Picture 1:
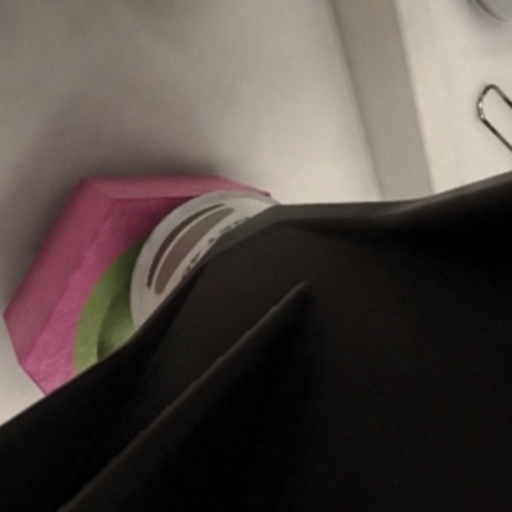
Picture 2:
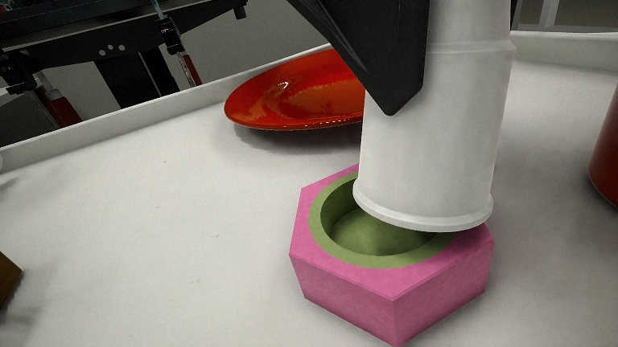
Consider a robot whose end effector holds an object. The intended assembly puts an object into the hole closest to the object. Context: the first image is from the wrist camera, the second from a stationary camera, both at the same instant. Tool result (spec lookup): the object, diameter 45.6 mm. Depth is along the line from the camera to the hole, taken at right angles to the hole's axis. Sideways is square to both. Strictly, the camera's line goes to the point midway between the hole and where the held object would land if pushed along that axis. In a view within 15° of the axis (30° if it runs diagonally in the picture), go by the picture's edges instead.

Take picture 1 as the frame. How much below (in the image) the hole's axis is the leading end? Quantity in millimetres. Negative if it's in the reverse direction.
-13.3

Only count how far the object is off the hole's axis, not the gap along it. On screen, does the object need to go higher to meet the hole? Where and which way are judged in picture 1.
No

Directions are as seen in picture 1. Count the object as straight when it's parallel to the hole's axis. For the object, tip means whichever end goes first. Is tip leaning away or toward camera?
away

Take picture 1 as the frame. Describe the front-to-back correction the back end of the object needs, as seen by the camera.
Leaning away from the camera

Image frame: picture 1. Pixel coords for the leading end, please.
(231, 290)

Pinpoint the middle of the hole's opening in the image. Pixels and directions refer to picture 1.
(193, 332)

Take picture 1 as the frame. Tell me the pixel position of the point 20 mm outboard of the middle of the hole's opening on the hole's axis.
(234, 372)

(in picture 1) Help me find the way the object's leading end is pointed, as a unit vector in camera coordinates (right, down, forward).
[-0.35, -0.12, 0.93]

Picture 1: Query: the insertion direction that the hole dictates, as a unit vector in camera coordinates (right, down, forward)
[-0.52, -0.26, 0.82]

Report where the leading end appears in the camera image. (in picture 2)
(417, 195)

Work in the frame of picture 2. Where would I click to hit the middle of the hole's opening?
(378, 208)

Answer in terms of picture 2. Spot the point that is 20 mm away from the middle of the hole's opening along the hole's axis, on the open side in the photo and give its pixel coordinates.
(374, 166)

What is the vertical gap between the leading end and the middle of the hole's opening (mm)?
8.5

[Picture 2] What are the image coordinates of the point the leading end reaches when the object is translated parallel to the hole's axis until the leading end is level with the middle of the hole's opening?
(417, 213)

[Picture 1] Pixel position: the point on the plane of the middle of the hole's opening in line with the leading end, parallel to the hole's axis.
(213, 278)
